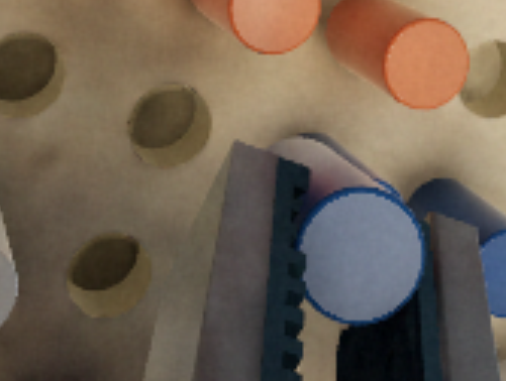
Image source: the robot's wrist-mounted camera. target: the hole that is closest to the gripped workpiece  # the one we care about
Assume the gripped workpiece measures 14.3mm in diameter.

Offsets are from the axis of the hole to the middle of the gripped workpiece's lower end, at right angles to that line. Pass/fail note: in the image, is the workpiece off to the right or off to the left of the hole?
Off to the right
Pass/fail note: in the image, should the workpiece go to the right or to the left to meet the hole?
To the left
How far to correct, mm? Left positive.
7.4 mm
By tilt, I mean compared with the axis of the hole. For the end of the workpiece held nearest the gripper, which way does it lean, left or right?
left
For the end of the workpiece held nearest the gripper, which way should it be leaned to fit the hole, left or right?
right
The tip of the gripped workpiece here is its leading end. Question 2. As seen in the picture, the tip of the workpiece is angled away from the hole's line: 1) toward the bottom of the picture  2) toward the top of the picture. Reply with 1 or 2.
1
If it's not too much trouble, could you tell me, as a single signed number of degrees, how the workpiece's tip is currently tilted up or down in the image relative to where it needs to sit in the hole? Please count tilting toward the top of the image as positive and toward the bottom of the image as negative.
-7°
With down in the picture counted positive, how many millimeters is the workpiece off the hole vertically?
-2.8 mm
